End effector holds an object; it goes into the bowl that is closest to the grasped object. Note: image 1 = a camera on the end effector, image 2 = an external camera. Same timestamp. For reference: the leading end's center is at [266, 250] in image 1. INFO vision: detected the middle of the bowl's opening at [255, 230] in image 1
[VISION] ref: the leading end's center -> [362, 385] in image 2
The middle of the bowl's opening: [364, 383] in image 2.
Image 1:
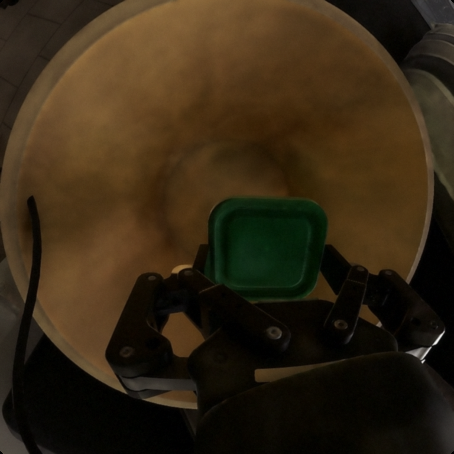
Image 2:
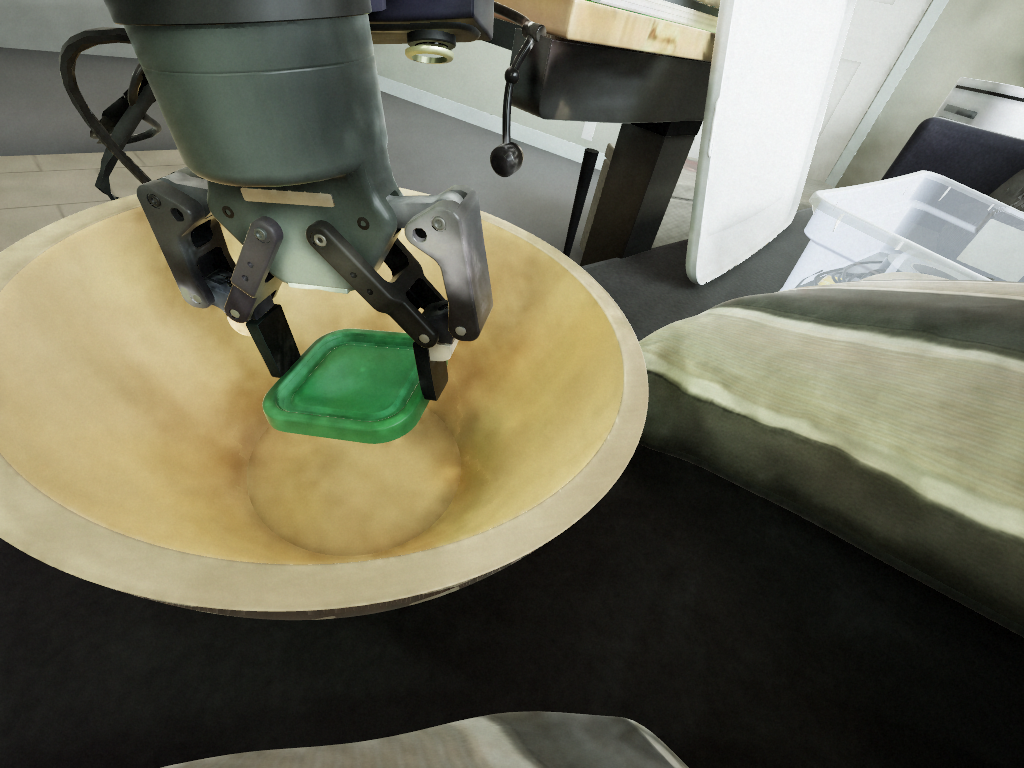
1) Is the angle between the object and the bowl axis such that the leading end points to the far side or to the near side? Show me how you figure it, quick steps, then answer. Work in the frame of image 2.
Leading end at [362, 385]
10 mm back along its center line: [358, 371]
If it were straight, that would be at [362, 371]
The difference has a component of 0.7 px to the far side
At about 1.17 px/mm, that's 0.7 / 1.17 = 0.6 mm
Its back end leans asin(0.6 / 10) = 3° that way, so its leading end points to the near side
Final answer: near side
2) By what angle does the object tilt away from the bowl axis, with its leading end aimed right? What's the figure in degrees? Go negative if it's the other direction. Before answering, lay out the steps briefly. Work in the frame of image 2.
Leading end at [362, 385]
10 mm back along its center line: [358, 371]
If it were straight, that would be at [362, 371]
The difference has a component of 4.2 px left
At about 1.91 px/mm, that's 4.2 / 1.91 = 2.2 mm
Its back end leans asin(2.2 / 10) = 13° that way, so its leading end points right
Final answer: 13
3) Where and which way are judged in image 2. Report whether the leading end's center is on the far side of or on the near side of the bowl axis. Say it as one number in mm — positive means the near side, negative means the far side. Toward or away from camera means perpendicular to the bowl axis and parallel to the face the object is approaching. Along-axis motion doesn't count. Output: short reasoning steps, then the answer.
Image 2: leading end at [362, 385], bowl at [364, 383]
Image 1: leading end at [266, 250], bowl at [255, 230]
Let g be the gap along the axis, d the offset away from image 2's camera, and s the offset to the right in image 2
s ≈ -0.7 mm
In image 2 it looks -0.8 mm out along the axis: 0.75 g + 0.66 d = -0.8
In image 1 it looks 16.5 mm out along the axis: 0.42 g - 0.87 d + 0.26 s = 16.5
Solving: g = 11.1 mm, d = -13.8 mm
Final answer: 13.8
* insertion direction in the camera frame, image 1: [-0.17, -0.29, 0.94]
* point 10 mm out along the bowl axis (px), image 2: [363, 370]
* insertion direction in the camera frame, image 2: [-0.18, 0.75, 0.64]
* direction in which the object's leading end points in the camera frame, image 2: [0.05, 0.76, 0.64]
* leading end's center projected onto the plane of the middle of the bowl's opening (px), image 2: [363, 399]
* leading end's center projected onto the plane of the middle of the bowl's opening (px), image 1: [261, 245]
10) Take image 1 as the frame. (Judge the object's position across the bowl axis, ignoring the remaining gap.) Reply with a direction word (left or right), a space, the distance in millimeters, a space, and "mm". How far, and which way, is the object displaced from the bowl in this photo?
right 5.5 mm
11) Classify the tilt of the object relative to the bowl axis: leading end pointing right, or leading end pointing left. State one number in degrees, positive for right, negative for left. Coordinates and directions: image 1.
13
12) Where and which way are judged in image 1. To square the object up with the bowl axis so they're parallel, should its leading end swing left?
yes
